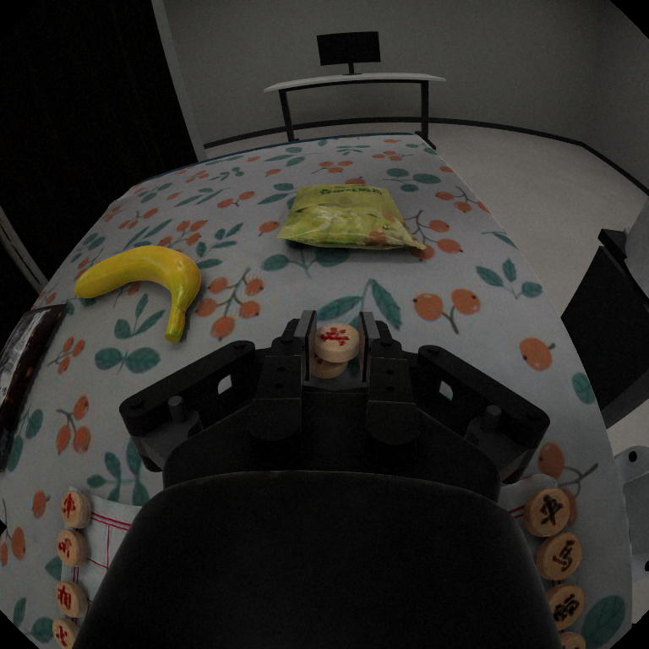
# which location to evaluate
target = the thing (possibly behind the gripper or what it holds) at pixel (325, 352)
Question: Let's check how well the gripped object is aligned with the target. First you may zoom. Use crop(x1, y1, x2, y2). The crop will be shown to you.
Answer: crop(270, 290, 390, 410)
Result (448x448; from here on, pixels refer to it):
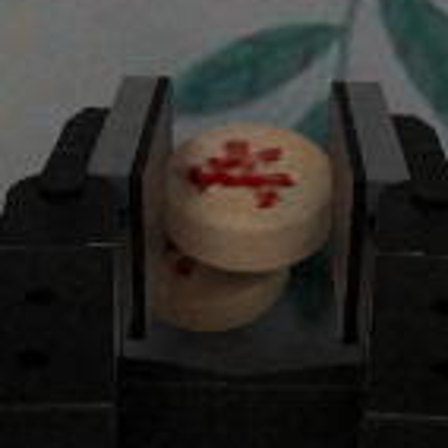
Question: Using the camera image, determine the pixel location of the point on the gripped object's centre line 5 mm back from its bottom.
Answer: (248, 193)
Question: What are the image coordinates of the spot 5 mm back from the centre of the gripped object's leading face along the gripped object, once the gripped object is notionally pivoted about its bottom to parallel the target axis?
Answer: (245, 200)
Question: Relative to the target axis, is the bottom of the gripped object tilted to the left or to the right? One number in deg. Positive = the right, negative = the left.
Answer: -8
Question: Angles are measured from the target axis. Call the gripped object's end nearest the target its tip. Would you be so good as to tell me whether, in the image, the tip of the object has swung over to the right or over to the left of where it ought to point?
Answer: It has swung 8° over to the left.
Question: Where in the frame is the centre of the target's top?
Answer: (206, 234)
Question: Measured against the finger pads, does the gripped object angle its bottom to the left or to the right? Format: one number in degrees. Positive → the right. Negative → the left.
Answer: 0
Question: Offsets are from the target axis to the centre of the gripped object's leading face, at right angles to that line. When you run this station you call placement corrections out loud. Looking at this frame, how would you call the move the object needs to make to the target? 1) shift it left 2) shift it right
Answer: 1
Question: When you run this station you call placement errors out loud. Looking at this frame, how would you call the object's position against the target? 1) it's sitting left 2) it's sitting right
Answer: 2
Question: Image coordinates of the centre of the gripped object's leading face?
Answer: (248, 220)
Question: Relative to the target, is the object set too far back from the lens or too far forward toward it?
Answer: Too far forward toward the lens, 4 mm.
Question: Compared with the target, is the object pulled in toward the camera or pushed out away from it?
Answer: Pulled in
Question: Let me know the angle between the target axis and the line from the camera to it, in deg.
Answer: 35°
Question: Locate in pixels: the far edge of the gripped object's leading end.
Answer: (234, 171)
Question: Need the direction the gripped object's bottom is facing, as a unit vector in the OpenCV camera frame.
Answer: [0.01, 0.83, 0.56]
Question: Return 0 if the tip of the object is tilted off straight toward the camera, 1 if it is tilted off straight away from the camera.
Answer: 0
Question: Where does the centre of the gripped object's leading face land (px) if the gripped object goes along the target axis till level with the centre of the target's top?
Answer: (252, 245)
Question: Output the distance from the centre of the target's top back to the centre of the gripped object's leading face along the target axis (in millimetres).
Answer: 6 mm
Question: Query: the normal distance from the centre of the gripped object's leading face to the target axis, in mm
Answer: 7 mm
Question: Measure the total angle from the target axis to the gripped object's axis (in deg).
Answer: 17°
